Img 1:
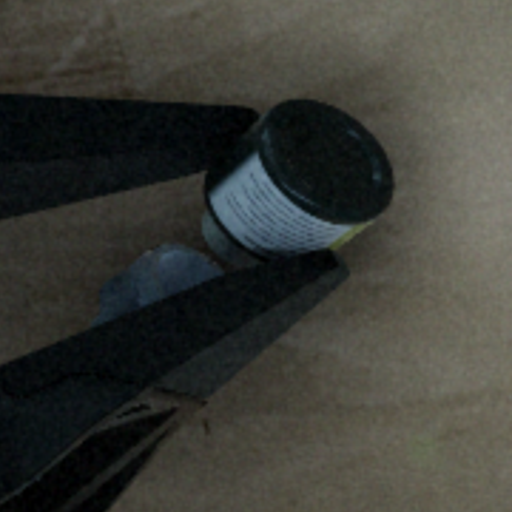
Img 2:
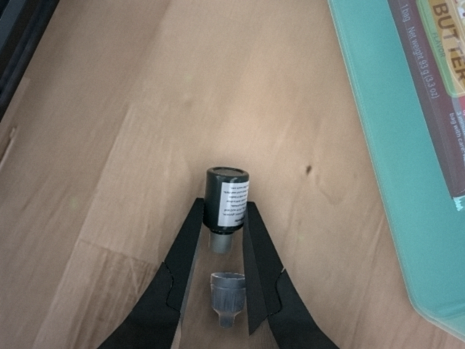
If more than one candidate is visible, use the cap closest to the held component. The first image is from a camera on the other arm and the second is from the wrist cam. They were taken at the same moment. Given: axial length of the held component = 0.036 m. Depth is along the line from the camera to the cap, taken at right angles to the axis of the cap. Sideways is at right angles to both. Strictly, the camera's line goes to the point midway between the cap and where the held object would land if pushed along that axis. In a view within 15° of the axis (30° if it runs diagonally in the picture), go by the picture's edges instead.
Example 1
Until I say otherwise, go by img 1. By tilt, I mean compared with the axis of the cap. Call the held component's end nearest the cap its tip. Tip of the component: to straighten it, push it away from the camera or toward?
Toward

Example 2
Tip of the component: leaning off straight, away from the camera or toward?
Away
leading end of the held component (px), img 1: (239, 236)
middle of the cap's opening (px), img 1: (200, 293)
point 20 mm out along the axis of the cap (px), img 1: (290, 252)
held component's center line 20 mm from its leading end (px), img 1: (289, 194)
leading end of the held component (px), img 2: (220, 247)
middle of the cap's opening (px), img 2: (230, 275)
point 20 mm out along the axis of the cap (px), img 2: (233, 230)
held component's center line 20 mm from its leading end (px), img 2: (224, 206)
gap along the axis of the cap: 1.21 cm
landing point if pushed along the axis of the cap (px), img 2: (218, 274)
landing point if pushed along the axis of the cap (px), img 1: (184, 261)
